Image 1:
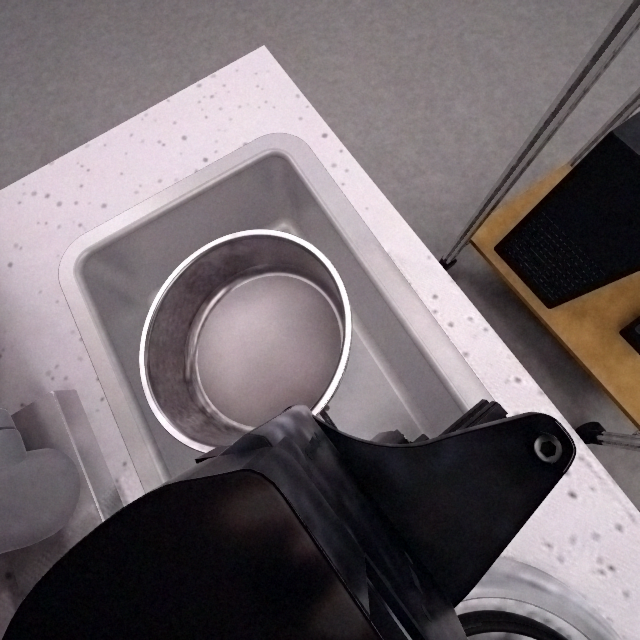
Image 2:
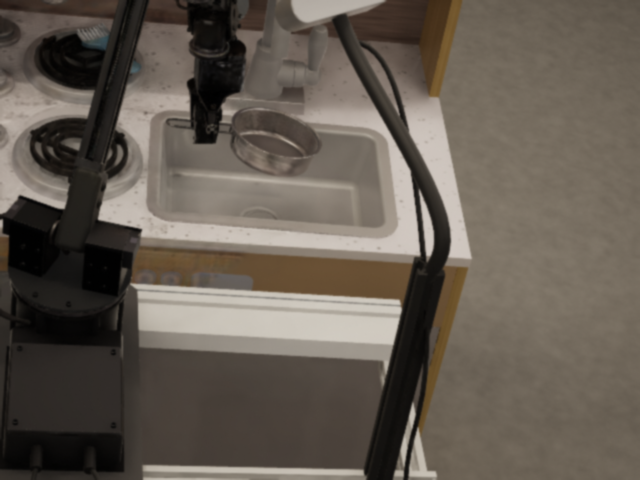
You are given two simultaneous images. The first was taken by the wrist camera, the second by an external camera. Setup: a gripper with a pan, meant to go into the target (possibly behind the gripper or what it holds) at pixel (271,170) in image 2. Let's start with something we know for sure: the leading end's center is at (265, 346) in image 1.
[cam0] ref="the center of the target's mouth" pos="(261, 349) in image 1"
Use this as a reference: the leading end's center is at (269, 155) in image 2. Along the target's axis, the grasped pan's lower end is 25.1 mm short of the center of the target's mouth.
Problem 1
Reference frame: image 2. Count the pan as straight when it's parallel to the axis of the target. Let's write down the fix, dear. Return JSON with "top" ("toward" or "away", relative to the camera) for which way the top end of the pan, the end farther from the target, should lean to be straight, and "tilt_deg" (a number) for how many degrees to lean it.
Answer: {"top": "toward", "tilt_deg": 9}
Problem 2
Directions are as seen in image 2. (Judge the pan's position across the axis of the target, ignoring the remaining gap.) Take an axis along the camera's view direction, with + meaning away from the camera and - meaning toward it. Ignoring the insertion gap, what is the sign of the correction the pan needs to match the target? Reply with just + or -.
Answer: +
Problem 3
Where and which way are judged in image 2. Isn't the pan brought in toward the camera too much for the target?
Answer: Yes
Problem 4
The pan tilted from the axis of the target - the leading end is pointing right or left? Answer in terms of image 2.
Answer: Left
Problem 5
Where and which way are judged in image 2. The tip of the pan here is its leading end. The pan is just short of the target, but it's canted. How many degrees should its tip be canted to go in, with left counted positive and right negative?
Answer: -8°
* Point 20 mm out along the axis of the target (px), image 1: (251, 344)
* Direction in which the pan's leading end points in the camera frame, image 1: [0.26, 0.29, 0.92]
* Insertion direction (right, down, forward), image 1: [0.07, 0.24, 0.97]
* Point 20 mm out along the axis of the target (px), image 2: (274, 156)
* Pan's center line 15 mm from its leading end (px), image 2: (273, 143)
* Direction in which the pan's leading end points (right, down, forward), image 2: [-0.29, 0.81, 0.51]
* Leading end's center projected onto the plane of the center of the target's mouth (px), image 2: (266, 174)
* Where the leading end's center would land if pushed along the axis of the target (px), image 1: (275, 353)
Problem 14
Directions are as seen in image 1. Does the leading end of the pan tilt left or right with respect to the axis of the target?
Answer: Right
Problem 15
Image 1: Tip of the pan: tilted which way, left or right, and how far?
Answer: 11° to the right
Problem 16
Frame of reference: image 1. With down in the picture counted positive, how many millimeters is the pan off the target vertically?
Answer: 2.2 mm
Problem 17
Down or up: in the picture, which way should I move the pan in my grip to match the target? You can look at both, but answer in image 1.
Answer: up
